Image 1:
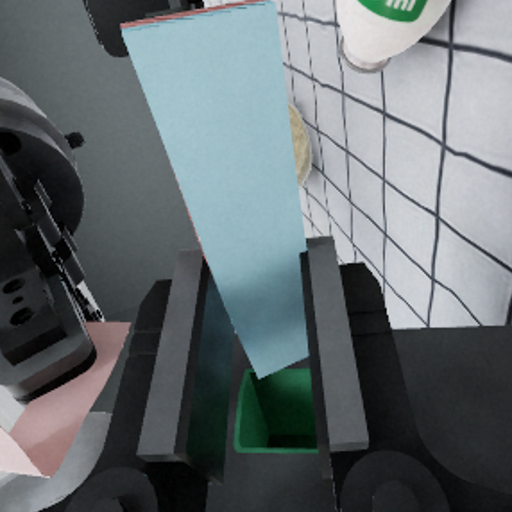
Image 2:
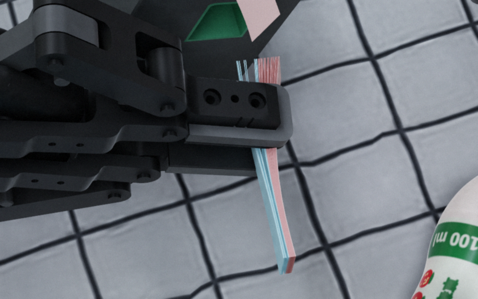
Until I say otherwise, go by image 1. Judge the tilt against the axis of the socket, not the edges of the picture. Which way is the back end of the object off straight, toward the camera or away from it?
Toward the camera, by 9°.
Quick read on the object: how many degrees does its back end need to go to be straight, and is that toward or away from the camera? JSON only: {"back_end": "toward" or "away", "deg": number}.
{"back_end": "away", "deg": 9}
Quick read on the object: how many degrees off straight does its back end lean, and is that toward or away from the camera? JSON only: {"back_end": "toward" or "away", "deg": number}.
{"back_end": "toward", "deg": 9}
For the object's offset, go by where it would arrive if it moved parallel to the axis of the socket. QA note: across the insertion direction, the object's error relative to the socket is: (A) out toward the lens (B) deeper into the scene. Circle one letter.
B
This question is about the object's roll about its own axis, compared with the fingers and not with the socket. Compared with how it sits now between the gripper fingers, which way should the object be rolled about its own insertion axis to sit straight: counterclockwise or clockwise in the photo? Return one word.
clockwise
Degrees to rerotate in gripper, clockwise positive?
+22°
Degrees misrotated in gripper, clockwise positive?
-22°
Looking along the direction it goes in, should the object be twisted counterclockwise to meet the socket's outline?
No.
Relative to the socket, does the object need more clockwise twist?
Yes.
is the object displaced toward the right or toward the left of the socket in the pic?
toward the right
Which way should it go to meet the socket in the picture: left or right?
Left
